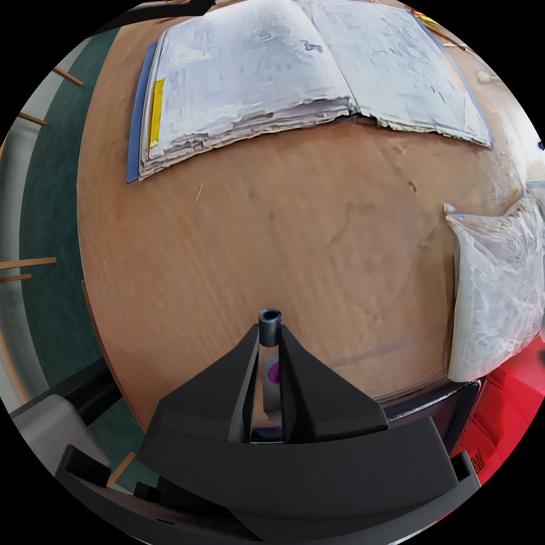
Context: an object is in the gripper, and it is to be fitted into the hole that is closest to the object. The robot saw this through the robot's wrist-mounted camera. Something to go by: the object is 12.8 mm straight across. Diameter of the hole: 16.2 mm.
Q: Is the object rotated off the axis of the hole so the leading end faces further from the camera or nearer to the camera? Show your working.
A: Leading end at (269, 340)
10 mm back along its center line: (269, 327)
If it were straight, that would be at (263, 327)
The difference has a component of 1.1 px nearer to the camera
At about 1.05 px/mm, that's 1.1 / 1.05 = 1.0 mm
Its rear end leans asin(1.0 / 10) = 6° that way, so its leading end points further from the camera
Final answer: Further

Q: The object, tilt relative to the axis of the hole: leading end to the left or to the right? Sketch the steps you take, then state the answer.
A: Leading end at (269, 340)
10 mm back along its center line: (269, 327)
If it were straight, that would be at (263, 327)
The difference has a component of 5.6 px to the right
At about 1.82 px/mm, that's 5.6 / 1.82 = 3.1 mm
Its rear end leans asin(3.1 / 10) = 18° that way, so its leading end points to the left
Final answer: Left

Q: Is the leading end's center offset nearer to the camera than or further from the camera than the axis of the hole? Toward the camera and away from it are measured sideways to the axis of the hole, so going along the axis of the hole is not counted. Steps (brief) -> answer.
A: Leading end at (269, 340), hole at (282, 371)
Gap along the axis ≈ 22.9 mm
Pushed straight in, it lands at (279, 365)
Its miss has a component of 7.5 px further from the camera
Scale that way ≈ 1.14 px/mm
Offset = 7.5 / 1.14 = 6.6 mm
Final answer: Further

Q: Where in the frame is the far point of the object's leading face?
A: (266, 333)

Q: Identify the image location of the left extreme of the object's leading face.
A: (258, 341)

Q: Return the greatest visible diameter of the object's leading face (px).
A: 22 px

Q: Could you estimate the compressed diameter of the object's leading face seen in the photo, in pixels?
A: 15 px

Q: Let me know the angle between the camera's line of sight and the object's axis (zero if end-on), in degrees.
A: 47 degrees

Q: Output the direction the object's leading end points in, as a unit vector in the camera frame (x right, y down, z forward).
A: [-0.04, 0.91, 0.41]

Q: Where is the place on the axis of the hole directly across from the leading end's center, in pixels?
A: (272, 346)
